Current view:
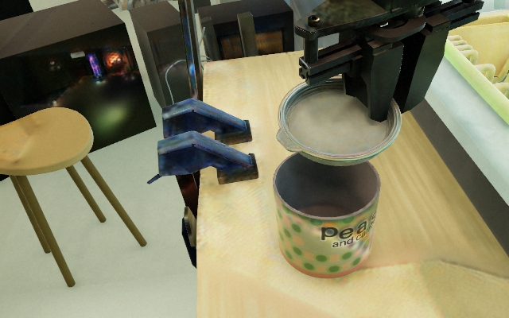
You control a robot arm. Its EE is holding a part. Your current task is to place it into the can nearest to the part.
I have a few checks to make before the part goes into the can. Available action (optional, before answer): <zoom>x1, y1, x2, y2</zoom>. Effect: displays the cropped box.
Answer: <zoom>250, 40, 440, 230</zoom>
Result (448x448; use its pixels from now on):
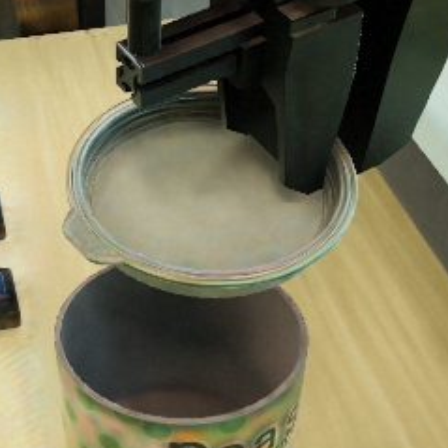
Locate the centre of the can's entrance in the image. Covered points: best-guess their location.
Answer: (178, 328)
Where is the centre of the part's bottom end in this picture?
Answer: (205, 201)
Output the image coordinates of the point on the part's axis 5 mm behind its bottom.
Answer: (207, 186)
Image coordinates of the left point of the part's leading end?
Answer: (81, 195)
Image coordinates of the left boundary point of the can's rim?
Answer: (61, 323)
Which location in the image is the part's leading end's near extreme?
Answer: (202, 298)
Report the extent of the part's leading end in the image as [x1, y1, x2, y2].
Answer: [80, 119, 335, 298]
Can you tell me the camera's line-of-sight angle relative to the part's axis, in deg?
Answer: 45°
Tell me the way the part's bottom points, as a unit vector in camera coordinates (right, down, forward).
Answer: [0.08, 0.64, 0.76]
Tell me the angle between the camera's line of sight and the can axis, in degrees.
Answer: 47°
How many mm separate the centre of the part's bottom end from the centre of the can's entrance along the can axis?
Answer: 33.8 mm
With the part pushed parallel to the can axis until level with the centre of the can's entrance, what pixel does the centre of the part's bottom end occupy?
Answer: (200, 308)
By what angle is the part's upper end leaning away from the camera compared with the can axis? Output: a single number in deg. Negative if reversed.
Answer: -10
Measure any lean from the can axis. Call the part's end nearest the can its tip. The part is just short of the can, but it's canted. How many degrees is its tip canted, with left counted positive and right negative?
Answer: +2°
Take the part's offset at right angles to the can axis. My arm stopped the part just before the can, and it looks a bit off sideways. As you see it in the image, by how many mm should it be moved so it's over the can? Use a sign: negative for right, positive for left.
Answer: +5.3 mm
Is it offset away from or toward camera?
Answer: Away
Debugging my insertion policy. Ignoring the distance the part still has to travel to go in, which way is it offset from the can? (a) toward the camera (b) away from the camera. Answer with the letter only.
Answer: b
